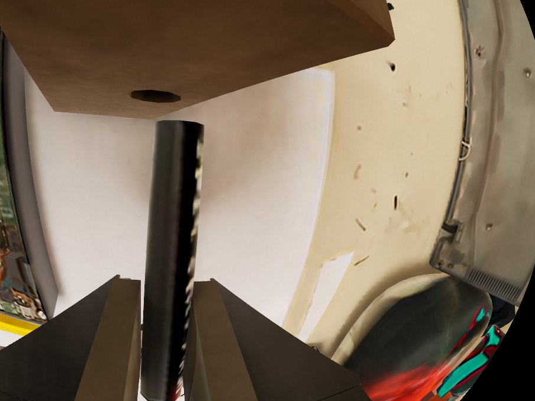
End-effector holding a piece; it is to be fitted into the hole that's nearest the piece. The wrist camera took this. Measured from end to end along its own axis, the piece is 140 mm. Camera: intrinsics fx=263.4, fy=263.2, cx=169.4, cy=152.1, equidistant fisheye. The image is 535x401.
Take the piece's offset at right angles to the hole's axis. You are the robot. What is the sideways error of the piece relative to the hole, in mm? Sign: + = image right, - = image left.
+5 mm
